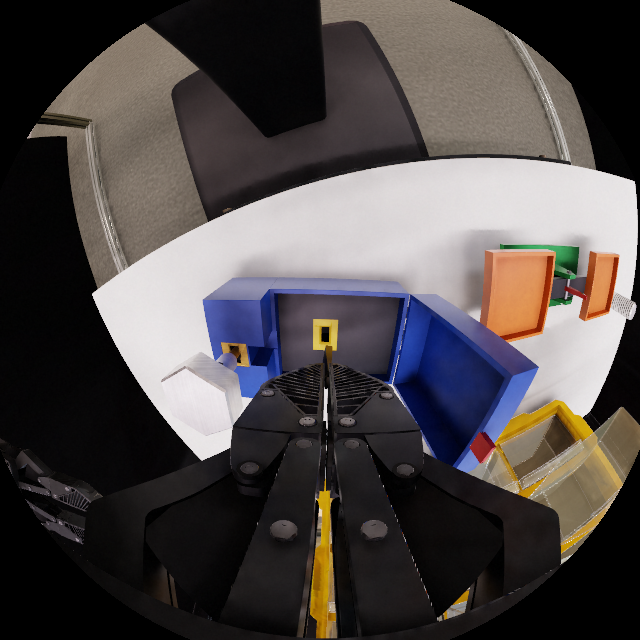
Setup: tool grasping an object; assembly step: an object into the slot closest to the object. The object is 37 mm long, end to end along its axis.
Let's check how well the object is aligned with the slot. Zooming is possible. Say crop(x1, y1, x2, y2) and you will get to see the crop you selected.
crop(260, 310, 380, 430)
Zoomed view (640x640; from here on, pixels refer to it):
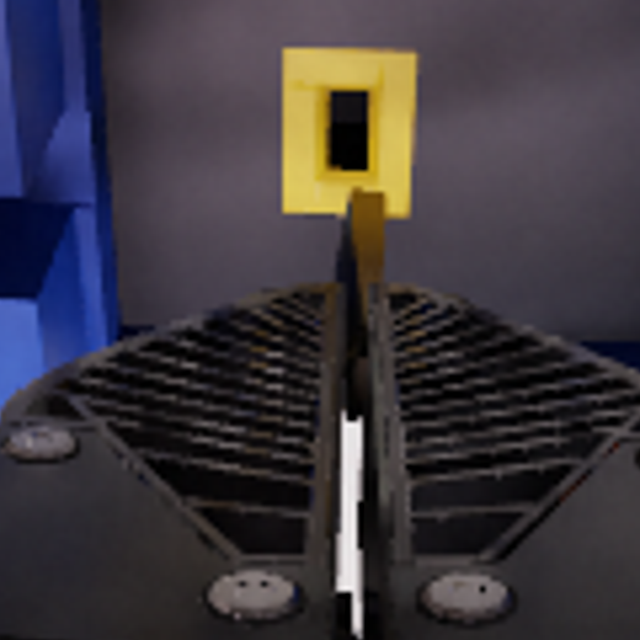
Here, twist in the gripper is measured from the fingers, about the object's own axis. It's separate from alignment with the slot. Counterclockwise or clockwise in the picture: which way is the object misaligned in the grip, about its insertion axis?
clockwise
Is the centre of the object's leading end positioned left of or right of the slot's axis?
right
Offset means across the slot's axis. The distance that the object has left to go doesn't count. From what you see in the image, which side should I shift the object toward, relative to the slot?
The left
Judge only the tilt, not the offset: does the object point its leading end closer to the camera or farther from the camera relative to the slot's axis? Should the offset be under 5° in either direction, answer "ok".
farther
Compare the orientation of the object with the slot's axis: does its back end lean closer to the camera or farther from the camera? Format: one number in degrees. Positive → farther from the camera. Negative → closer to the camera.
-9
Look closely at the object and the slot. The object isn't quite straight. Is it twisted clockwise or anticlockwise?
clockwise
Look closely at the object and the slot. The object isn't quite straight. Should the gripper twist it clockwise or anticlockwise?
anticlockwise
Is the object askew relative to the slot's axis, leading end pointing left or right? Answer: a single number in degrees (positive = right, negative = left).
0
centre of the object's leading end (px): (360, 232)
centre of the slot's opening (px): (348, 135)
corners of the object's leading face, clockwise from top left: (350, 187), (386, 193), (369, 277), (334, 271)
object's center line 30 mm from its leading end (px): (360, 352)
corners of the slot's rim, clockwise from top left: (321, 86), (378, 88), (373, 182), (318, 180)
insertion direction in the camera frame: [0.04, -0.42, 0.91]
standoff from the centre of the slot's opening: 24.5 mm
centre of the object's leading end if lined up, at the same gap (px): (344, 231)
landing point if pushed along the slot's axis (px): (362, 136)
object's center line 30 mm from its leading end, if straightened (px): (356, 391)
